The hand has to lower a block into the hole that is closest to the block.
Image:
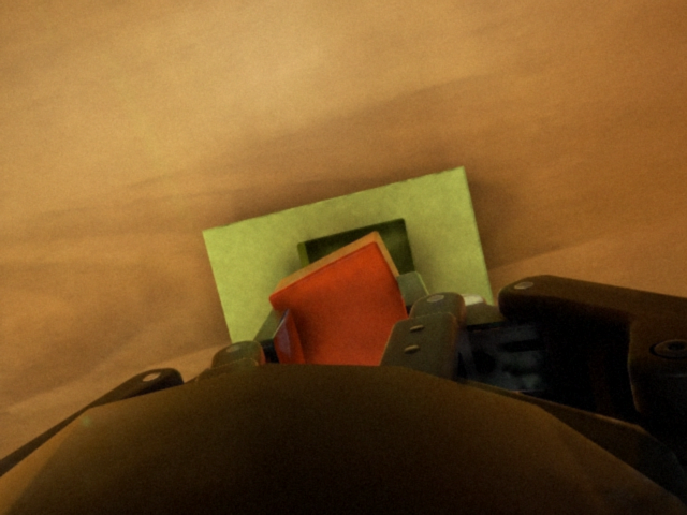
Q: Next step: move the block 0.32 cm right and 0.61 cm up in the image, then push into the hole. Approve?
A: No. Turn the block 14° clockwise, as seen from its tail end. Then make that move, and slide it straight in.

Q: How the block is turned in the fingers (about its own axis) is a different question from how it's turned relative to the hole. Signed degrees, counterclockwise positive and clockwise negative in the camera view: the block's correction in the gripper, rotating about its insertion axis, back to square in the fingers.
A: -13°

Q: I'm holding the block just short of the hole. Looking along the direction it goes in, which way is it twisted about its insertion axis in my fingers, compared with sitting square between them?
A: Counterclockwise
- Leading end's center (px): [352, 301]
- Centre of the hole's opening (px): [362, 283]
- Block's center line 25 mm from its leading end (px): [349, 320]
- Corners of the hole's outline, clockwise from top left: [295, 243], [404, 217], [429, 324], [321, 347]
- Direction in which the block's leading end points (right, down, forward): [0.05, -0.15, 0.99]
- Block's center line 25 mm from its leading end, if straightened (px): [347, 318]
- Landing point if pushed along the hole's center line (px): [352, 301]
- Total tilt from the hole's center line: 3°
